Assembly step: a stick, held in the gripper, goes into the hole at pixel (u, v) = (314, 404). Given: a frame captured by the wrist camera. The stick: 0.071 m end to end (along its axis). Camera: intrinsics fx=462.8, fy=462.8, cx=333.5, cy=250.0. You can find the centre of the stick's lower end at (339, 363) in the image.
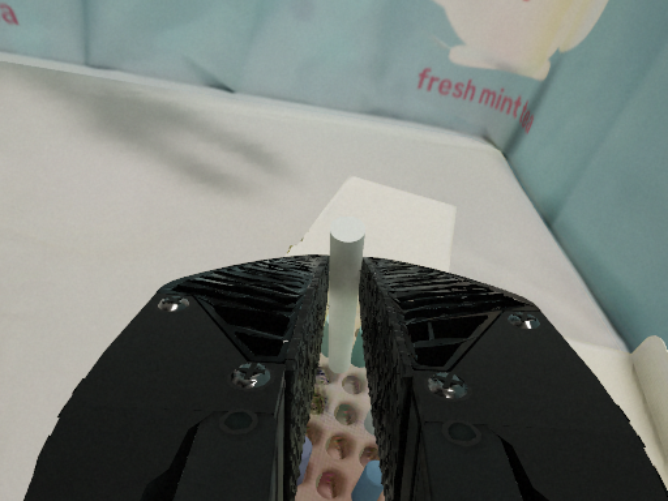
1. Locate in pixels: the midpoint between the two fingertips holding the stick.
(344, 273)
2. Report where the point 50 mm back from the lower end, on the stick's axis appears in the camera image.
(344, 280)
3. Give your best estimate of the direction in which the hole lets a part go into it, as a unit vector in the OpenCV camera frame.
[-0.19, 0.75, 0.63]
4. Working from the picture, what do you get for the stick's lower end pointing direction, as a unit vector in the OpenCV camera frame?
[-0.02, 0.65, 0.76]
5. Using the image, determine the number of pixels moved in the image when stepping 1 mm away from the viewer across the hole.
2.3
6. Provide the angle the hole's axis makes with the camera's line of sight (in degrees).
33°
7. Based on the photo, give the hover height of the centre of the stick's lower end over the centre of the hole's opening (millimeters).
22.0 mm
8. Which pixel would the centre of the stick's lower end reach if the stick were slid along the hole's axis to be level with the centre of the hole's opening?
(328, 398)
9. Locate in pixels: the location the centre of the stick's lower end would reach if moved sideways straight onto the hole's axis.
(324, 369)
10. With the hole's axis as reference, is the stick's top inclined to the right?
no
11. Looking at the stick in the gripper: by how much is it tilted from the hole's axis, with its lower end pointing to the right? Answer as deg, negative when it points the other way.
7
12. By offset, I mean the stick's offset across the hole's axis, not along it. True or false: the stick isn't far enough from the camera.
False
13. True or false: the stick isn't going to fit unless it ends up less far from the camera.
True
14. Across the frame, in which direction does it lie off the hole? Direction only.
right
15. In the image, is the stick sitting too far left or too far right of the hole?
Right
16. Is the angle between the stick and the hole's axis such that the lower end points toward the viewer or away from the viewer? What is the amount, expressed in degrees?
away, 12°
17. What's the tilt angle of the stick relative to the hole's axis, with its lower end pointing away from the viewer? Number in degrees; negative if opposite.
12
